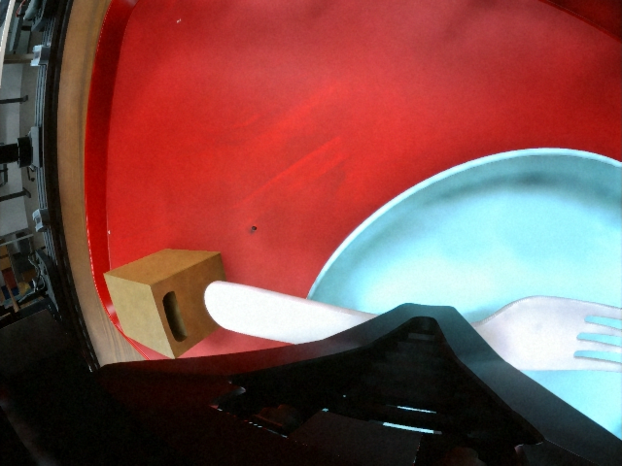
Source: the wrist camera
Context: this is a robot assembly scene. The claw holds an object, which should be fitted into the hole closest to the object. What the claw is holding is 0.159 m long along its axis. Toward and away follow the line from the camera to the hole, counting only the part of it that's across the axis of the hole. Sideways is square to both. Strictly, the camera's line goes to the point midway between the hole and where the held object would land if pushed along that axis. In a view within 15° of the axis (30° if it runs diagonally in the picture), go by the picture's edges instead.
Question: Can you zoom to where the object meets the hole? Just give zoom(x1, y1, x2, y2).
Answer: zoom(110, 150, 400, 440)
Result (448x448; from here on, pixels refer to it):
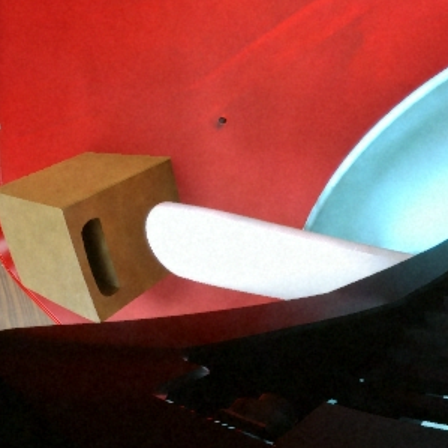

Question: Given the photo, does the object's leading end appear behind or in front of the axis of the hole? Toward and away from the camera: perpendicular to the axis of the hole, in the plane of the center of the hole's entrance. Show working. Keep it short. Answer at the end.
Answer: Leading end at (150, 235), hole at (99, 259)
Gap along the axis ≈ 17.2 mm
Pushed straight in, it lands at (113, 227)
Its miss has a component of 5.8 px away from the viewer
Scale that way ≈ 2.53 px/mm
Offset = 5.8 / 2.53 = 2.3 mm
Answer: Behind

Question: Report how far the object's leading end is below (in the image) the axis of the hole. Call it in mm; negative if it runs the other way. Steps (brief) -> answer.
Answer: Leading end at (150, 235), hole at (99, 259)
Gap along the axis ≈ 17.2 mm
Pushed straight in, it lands at (113, 227)
Its miss has a component of 34.8 px toward the top of the picture
Scale that way ≈ 3.27 px/mm
Offset = 34.8 / 3.27 = 10.6 mm
Answer: -10.6

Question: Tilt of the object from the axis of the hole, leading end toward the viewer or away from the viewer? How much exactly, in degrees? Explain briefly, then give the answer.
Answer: Leading end at (150, 235)
50 mm back along its center line: (307, 265)
If it were straight, that would be at (309, 263)
The difference has a component of 1.3 px toward the viewer
At about 2.03 px/mm, that's 1.3 / 2.03 = 0.6 mm
Its back end leans asin(0.6 / 50) = 1° that way, so its leading end points away from the viewer
Answer: Away, 1°

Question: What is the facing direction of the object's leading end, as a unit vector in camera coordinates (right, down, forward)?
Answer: [-0.88, 0.00, 0.47]

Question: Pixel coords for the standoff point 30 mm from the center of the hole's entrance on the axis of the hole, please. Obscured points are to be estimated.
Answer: (169, 280)
